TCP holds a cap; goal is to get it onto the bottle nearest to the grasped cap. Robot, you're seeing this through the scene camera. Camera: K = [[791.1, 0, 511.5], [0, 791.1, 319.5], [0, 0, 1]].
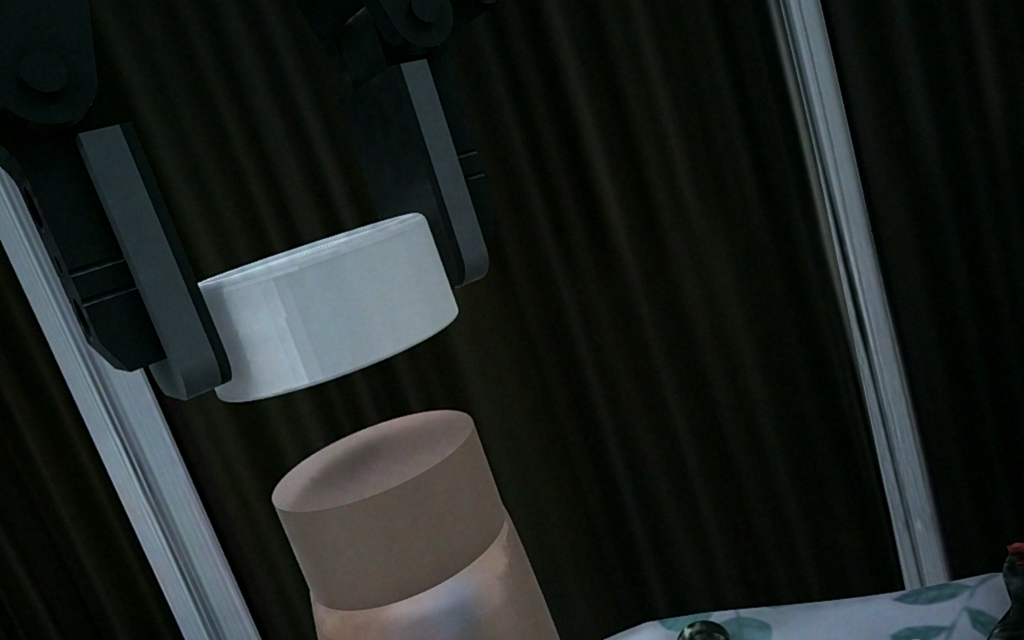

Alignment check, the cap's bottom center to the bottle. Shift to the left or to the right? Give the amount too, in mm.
left, 1.2 mm

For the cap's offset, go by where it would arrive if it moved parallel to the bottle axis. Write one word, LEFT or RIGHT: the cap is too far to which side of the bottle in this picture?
RIGHT

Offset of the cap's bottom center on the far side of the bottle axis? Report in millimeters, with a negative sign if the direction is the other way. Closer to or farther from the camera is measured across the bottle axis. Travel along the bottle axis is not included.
-2.9

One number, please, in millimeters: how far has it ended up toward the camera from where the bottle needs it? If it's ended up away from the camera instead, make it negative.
+2.9 mm

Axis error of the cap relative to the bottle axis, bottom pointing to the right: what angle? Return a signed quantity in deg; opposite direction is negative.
-1
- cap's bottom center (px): [341, 351]
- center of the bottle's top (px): [374, 455]
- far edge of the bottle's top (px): [364, 428]
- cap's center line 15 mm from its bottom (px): [310, 266]
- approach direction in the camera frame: [0.31, 0.93, 0.21]
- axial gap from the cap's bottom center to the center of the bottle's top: 20.0 mm
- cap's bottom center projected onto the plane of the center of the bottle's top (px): [382, 457]
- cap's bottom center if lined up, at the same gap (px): [333, 351]
